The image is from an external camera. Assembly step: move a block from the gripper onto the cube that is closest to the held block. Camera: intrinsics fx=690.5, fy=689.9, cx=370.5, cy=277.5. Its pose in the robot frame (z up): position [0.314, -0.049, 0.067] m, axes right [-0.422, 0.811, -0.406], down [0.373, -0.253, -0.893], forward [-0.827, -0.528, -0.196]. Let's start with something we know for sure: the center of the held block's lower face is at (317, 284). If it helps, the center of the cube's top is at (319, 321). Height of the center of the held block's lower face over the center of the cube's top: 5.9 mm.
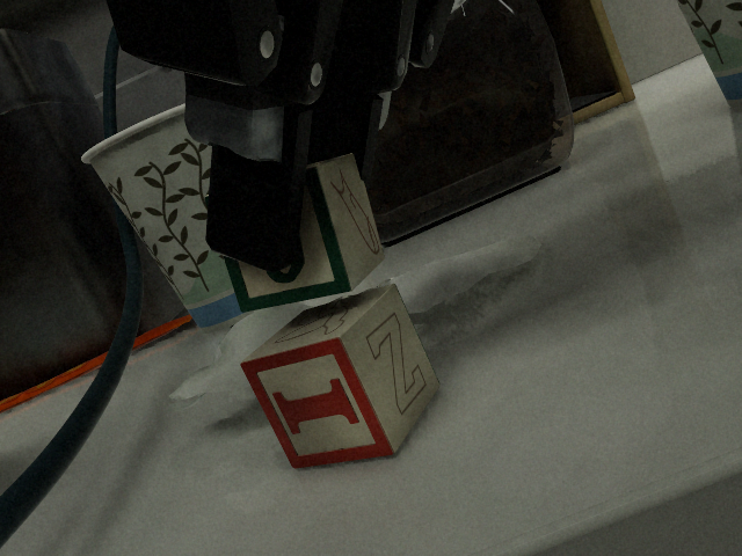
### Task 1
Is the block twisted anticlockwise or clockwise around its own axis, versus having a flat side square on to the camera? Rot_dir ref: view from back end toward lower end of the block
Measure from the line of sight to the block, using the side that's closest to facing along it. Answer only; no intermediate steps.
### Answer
clockwise
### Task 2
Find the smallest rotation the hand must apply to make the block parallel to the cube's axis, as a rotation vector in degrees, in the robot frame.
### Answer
[8, 4, 0]
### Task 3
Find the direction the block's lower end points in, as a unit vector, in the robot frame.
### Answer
[0.07, -0.13, -0.99]
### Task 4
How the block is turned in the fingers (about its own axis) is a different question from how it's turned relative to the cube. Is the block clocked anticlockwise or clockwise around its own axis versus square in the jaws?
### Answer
anticlockwise
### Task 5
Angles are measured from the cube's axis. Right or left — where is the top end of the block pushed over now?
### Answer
It is pushed over to the right.
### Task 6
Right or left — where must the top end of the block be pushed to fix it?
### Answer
It must be pushed to the left.
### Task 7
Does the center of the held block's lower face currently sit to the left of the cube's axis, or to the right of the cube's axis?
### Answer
right
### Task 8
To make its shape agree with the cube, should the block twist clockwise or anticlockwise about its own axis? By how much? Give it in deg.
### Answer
clockwise, 11°
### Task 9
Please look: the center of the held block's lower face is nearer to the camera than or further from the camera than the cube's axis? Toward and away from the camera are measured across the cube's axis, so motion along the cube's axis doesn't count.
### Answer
further
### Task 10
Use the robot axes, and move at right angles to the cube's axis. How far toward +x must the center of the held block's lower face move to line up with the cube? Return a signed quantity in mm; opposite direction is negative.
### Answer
12.6
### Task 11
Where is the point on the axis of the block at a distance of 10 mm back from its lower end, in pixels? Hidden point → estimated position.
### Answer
(306, 247)
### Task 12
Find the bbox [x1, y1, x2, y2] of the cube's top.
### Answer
[237, 281, 396, 363]
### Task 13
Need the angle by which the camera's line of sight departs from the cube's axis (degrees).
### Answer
77°
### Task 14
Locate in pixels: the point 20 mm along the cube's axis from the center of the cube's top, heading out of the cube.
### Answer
(283, 246)
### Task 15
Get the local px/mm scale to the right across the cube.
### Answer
4.2
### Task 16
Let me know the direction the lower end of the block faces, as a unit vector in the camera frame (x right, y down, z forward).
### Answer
[0.26, 0.94, 0.20]
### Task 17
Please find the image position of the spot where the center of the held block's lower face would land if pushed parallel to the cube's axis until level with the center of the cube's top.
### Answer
(326, 305)
